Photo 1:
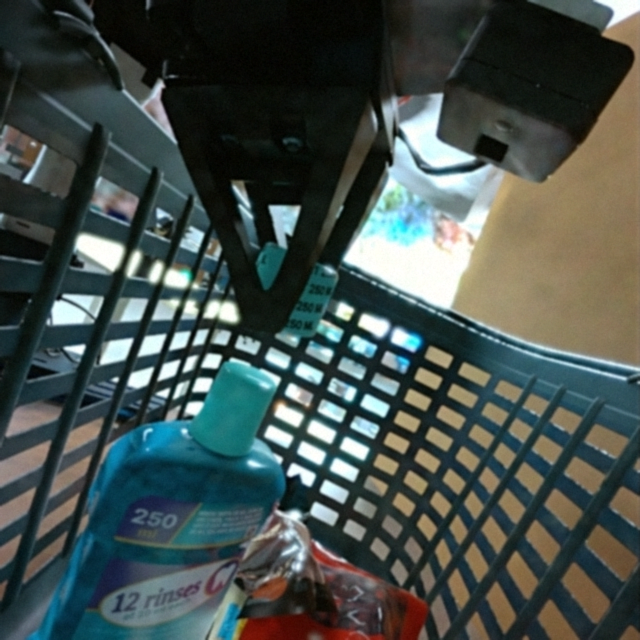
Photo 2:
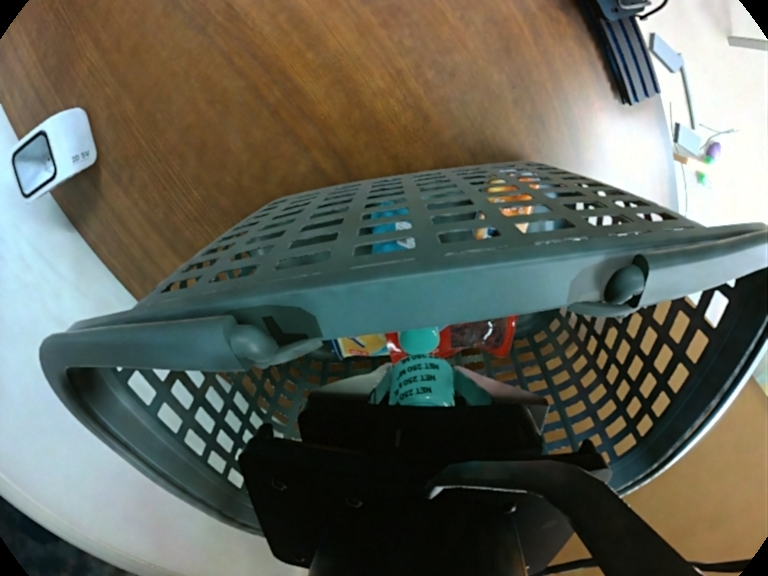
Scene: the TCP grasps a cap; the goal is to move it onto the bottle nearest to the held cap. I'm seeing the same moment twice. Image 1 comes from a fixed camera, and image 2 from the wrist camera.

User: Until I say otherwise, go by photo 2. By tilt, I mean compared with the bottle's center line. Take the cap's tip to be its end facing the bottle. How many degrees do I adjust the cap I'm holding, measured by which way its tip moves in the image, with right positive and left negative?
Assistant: -5°
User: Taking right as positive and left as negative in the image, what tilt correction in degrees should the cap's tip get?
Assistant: -5°
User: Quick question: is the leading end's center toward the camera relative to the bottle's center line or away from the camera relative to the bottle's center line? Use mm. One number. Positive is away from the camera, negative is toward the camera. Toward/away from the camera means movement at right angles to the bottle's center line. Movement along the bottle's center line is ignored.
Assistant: 0.1
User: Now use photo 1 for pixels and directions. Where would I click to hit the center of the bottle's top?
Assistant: x=251, y=373
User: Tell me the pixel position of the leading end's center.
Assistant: x=276, y=321
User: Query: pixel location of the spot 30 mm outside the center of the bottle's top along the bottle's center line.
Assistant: x=282, y=308
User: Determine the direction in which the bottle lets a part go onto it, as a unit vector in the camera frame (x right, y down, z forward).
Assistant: [-0.43, 0.90, 0.05]
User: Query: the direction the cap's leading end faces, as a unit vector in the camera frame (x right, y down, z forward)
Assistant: [-0.41, 0.90, 0.14]
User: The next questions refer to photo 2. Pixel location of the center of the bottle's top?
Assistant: x=419, y=342
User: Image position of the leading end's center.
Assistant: x=422, y=373
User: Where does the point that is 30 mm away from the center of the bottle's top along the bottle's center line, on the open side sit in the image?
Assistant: x=424, y=381
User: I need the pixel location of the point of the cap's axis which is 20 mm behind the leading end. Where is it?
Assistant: x=421, y=403
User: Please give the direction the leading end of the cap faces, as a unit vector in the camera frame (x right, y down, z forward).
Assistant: [0.09, -0.56, 0.82]
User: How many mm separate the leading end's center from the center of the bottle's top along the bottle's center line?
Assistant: 24.1 mm
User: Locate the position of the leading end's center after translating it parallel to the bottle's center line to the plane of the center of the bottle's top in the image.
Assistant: x=418, y=342
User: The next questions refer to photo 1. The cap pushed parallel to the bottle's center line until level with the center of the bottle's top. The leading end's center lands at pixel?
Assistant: x=251, y=373
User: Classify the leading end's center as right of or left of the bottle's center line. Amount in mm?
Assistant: 0.0 mm
